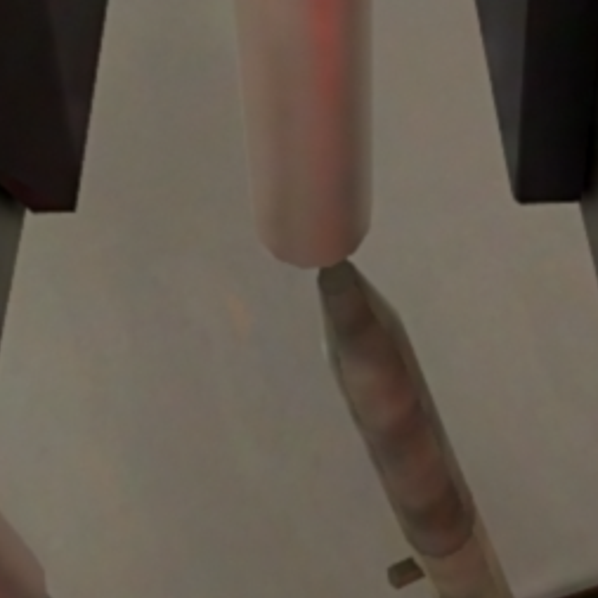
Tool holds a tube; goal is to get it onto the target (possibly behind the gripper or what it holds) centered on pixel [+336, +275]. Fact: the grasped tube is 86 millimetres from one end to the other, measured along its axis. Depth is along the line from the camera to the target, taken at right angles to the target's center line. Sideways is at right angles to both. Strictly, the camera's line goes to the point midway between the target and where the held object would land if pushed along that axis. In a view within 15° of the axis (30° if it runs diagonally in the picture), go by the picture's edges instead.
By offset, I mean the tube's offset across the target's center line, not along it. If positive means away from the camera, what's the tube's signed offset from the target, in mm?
+4.0 mm
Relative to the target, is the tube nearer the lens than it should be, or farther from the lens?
Farther
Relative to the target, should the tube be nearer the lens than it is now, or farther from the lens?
Nearer
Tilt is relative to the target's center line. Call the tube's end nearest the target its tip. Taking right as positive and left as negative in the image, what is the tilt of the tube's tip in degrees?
-11°
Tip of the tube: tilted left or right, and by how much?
Left by 11°
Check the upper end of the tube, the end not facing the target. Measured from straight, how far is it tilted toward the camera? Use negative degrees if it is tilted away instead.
7°
